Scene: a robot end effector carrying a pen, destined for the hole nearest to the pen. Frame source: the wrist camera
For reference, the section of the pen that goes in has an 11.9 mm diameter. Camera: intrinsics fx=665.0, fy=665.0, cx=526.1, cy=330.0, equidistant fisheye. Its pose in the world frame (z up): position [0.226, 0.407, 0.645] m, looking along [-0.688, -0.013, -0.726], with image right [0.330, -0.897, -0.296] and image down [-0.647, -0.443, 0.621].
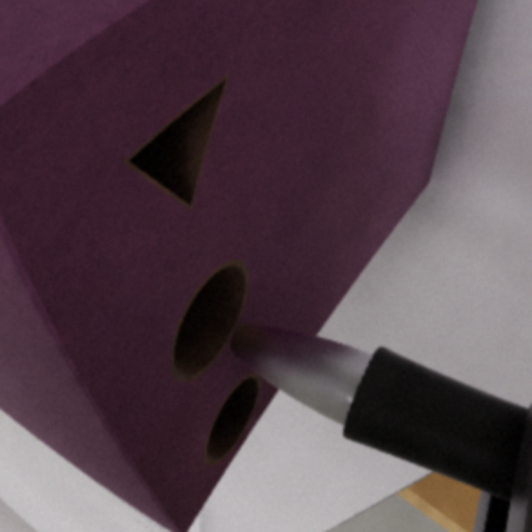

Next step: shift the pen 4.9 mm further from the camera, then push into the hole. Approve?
Not yet. That move goes the wrong way. Swing the pen's rear end 5° toward the bottom of the picture and 5° nearer to the camera, pivoting on its leading end. Move the pen 4.9 mm nearer to the camera. Then push it straight in.
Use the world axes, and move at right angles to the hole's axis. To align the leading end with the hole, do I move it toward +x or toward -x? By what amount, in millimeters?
+x, 4.1 mm
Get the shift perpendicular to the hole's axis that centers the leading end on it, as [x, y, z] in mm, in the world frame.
[4.1, 0.0, 2.7]
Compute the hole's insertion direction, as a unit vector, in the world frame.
[0.00, 1.00, 0.00]
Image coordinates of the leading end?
x=235, y=336
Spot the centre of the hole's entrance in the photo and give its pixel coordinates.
x=211, y=321
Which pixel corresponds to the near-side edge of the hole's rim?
x=188, y=308
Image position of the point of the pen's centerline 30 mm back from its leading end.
x=462, y=432
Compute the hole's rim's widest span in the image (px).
122 px
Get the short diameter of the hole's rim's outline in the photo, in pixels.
48 px
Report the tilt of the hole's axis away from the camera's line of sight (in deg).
66°
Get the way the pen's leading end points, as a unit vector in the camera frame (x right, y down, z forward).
[-0.92, -0.38, -0.11]
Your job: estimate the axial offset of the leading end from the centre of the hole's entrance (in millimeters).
1.7 mm
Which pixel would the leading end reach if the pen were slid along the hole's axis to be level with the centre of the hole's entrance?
x=224, y=330
